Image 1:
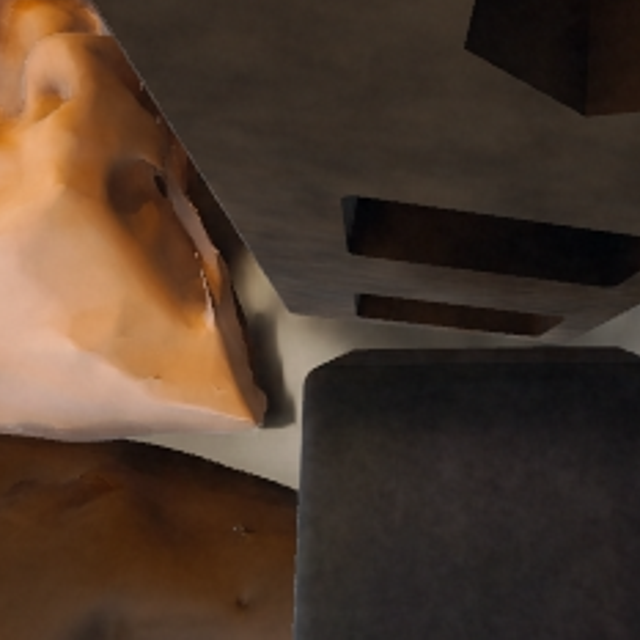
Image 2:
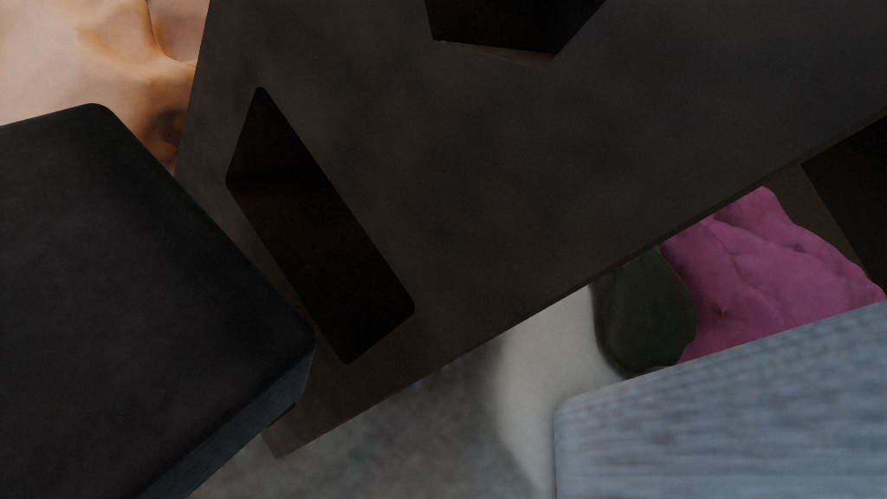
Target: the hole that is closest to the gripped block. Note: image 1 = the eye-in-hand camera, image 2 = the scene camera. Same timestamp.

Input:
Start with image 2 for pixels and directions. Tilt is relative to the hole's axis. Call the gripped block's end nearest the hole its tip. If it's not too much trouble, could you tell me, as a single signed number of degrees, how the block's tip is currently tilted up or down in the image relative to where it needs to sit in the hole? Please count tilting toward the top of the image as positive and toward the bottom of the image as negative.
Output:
+12°
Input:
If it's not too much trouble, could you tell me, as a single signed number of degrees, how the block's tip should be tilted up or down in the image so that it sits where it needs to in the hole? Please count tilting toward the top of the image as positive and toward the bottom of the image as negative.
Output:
-12°
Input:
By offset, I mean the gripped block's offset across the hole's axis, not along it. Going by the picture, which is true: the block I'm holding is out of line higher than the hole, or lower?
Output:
higher
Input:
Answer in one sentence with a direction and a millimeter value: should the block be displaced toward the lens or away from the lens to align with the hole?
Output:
It should be displaced 1 mm away from the lens.
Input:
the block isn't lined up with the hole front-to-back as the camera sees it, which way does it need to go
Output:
back, away from the camera
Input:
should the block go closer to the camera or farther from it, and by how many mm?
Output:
farther from the camera, 1 mm
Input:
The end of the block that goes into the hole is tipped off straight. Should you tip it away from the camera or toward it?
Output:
away
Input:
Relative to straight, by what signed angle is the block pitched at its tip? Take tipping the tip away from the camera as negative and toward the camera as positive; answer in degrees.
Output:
+8°
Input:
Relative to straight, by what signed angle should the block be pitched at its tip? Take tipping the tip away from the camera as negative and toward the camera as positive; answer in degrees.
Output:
-8°
